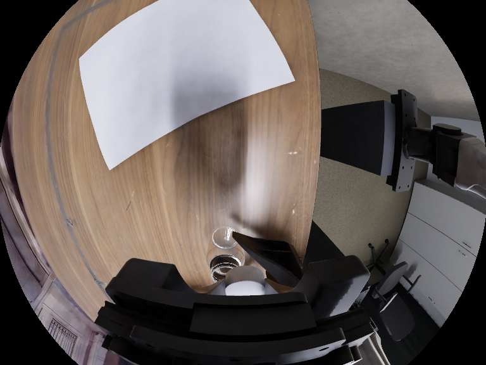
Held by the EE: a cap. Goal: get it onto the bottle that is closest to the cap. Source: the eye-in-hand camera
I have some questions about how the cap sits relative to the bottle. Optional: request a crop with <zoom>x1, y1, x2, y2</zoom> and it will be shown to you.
<zoom>180, 210, 300, 330</zoom>
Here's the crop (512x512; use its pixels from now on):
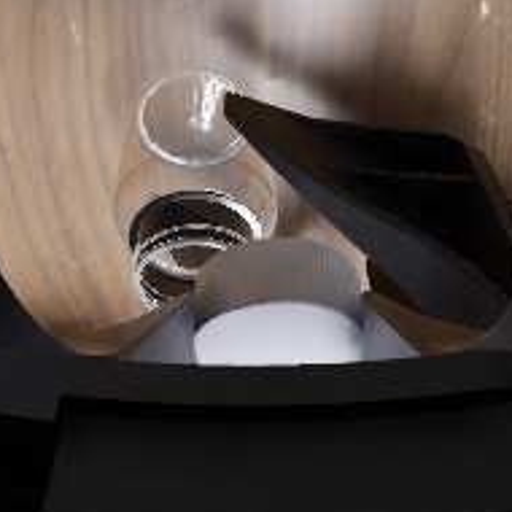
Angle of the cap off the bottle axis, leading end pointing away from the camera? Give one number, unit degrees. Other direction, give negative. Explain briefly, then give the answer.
If it were straight, the cap would be seen about 49° from end-on
It's seen about 53° from end-on
Its rear end leans 53 - 49 = 4° further from the camera, so its leading end points nearer to the camera
=> -4
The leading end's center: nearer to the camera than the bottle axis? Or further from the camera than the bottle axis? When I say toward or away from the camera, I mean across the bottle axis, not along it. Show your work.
Leading end at (281, 287), bottle at (196, 285)
Gap along the axis ≈ 15.8 mm
Pushed straight on, it lands at (274, 241)
Its miss has a component of 39.2 px nearer to the camera
Scale that way ≈ 2.65 px/mm
Offset = 39.2 / 2.65 = 14.8 mm
=> Nearer
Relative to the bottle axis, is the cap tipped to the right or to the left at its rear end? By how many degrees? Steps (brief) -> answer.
Leading end at (281, 287)
10 mm back along its center line: (282, 322)
If it were straight, that would be at (286, 320)
The difference has a component of 4.1 px to the left
At about 4.64 px/mm, that's 4.1 / 4.64 = 0.9 mm
Its rear end leans asin(0.9 / 10) = 5° that way, so its leading end points to the right
=> 5° left
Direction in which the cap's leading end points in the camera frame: [-0.01, -0.36, 0.93]
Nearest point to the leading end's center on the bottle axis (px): (198, 332)
